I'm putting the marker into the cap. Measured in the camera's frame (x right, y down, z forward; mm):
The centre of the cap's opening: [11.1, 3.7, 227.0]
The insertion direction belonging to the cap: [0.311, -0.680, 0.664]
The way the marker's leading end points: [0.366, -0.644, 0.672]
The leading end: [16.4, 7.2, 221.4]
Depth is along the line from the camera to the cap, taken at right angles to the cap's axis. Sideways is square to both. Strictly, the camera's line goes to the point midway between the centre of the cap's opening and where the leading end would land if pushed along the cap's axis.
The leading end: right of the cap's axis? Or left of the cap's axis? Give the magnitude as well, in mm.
Right, 7 mm
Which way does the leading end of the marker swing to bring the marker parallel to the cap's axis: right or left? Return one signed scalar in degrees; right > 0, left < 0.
-4
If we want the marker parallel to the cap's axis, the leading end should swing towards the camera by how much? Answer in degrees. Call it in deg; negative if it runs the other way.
1
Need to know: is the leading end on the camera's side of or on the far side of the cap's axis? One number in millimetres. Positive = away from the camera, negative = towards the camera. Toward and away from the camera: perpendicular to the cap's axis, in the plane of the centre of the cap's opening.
-3
